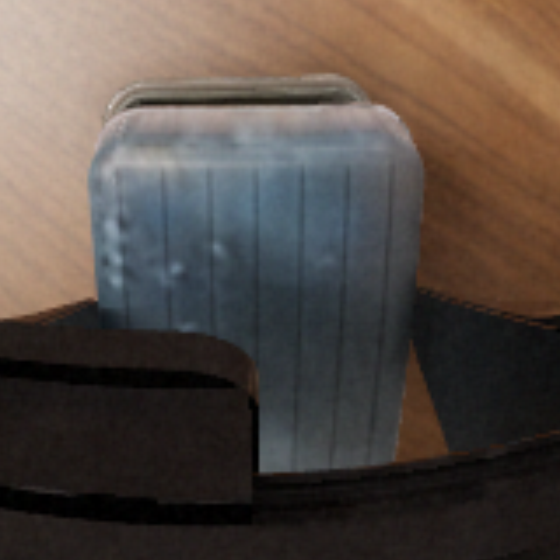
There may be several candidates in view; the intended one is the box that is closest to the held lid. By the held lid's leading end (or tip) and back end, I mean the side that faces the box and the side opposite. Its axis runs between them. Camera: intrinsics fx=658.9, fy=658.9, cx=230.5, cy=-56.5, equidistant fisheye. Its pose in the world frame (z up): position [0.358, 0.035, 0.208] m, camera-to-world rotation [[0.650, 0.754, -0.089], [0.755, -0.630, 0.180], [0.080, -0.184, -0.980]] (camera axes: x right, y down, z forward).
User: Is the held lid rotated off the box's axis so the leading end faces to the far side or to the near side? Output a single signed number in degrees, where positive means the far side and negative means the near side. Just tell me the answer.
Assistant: -9

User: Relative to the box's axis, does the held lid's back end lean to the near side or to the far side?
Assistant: far side

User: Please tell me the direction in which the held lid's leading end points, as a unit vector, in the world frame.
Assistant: [-0.08, 0.18, -0.98]

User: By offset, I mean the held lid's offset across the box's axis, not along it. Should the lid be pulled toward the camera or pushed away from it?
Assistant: pulled

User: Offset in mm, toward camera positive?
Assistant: -4.3 mm

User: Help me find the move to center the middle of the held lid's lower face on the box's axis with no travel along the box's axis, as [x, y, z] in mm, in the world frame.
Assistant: [-3.7, 2.3, 0.0]

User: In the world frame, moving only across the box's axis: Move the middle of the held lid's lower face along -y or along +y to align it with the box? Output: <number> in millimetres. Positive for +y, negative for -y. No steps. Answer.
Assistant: 2.3

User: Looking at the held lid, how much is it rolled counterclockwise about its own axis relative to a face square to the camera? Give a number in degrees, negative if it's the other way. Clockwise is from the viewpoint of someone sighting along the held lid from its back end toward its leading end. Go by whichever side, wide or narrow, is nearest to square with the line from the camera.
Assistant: -2

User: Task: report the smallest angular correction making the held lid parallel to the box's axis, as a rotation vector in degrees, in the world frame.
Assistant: [-10, -5, 0]

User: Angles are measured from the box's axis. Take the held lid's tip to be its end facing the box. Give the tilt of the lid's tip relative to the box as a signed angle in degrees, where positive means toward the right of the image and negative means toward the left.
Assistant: +8°

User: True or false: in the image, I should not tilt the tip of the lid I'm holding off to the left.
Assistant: False

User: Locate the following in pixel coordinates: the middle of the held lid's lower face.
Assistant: x=255, y=318

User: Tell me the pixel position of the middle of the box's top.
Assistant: x=247, y=287

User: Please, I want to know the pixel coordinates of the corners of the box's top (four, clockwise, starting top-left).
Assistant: x=108, y=90, x=371, y=84, x=368, y=438, x=127, y=454

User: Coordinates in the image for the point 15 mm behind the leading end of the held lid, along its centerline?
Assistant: x=256, y=349

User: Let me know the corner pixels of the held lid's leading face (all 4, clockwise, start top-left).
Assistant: x=93, y=105, x=413, y=100, x=382, y=462, x=125, y=467

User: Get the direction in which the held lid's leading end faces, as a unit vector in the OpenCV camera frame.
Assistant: [0.01, 0.01, 1.00]

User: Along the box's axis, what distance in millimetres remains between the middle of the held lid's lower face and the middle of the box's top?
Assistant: Unclear at this size: probably 4 to 24 mm. A closer look would help.

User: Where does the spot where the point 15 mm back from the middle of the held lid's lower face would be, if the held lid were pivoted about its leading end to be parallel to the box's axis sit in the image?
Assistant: x=262, y=340

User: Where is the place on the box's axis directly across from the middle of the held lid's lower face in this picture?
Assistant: x=252, y=304

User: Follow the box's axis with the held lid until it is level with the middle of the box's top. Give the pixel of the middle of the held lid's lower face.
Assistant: x=249, y=300

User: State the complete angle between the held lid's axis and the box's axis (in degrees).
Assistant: 11
